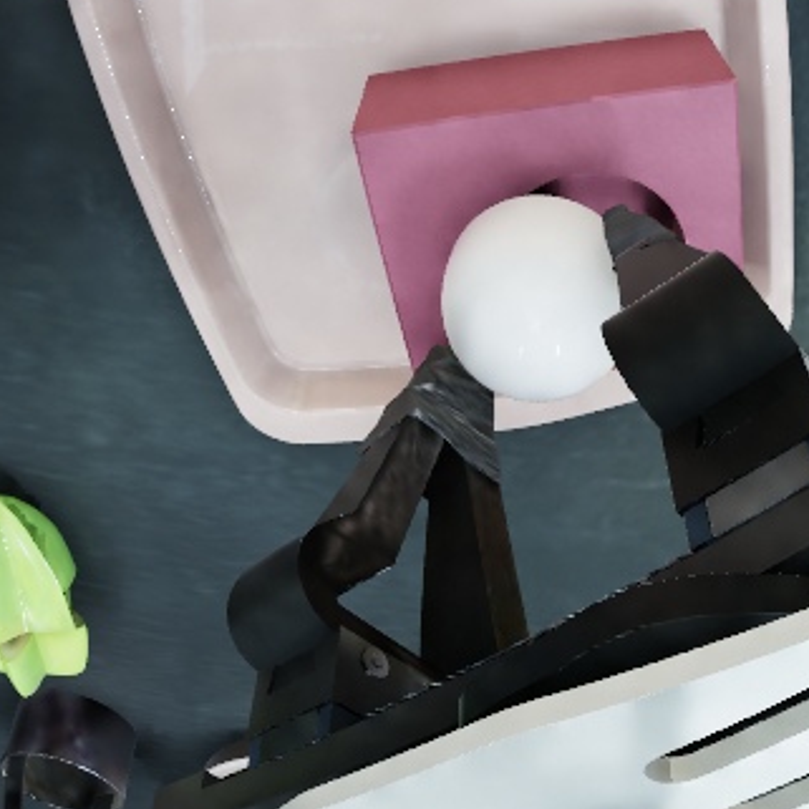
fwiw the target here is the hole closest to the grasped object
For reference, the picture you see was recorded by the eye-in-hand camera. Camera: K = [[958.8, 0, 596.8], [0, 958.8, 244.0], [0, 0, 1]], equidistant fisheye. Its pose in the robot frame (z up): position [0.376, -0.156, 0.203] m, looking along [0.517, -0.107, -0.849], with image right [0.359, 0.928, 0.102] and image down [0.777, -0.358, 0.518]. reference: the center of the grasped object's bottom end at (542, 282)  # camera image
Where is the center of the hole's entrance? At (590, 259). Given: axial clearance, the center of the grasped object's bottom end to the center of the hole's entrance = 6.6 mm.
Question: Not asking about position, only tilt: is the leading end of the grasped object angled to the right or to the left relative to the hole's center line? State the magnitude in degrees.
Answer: 5.9° right
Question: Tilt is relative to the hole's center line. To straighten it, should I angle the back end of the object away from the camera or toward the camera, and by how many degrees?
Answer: Away from the camera, 8.6 degrees
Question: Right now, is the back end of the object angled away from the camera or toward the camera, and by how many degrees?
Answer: Toward the camera, 8.6 degrees
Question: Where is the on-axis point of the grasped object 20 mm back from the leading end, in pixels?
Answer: (535, 329)
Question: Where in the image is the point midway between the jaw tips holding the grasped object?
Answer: (546, 295)
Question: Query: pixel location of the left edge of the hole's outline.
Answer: (492, 273)
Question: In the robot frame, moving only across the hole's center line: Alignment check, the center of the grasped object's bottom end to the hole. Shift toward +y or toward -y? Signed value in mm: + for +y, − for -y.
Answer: +10
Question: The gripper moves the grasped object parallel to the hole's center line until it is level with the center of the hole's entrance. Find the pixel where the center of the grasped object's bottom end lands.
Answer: (540, 264)
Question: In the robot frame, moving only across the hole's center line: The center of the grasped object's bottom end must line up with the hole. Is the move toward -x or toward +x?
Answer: +x
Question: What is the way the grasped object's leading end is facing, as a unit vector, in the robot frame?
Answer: [0.17, 0.06, -0.98]
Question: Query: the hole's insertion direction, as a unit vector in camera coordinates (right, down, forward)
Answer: [-0.10, -0.52, 0.85]
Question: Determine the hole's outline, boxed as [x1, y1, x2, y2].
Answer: [491, 172, 685, 338]
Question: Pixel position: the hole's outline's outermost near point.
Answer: (579, 173)
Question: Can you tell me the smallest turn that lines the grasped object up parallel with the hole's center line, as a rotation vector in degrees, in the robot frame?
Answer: [-3, 10, 0]
